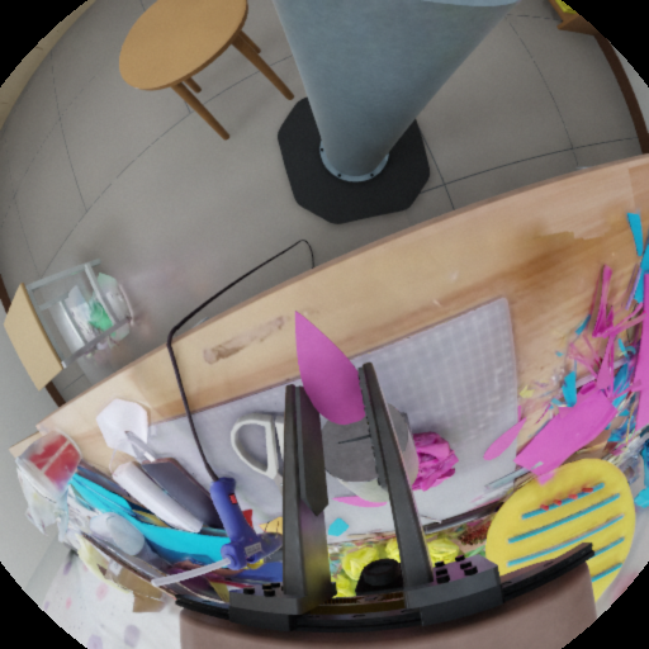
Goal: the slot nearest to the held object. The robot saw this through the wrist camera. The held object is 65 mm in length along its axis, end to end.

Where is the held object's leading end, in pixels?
(352, 422)
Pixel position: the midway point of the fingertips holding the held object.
(336, 389)
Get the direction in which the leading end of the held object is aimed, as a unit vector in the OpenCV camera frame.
[0.38, 0.83, 0.40]
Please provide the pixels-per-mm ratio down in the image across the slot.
1.5
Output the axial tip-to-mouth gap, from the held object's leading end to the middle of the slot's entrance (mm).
22.0 mm
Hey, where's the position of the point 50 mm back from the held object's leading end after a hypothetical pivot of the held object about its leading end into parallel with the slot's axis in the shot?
(309, 359)
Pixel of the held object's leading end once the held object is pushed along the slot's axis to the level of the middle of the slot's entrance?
(364, 440)
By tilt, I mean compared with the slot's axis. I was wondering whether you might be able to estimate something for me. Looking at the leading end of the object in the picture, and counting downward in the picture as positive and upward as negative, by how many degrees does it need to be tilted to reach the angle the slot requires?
-12°
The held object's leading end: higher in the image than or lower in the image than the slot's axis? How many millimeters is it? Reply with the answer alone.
Lower, 1.8 mm
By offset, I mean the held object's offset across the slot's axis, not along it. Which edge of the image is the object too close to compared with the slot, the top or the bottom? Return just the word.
bottom
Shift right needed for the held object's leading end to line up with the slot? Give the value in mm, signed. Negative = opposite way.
-2.0
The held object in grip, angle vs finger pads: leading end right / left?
Right
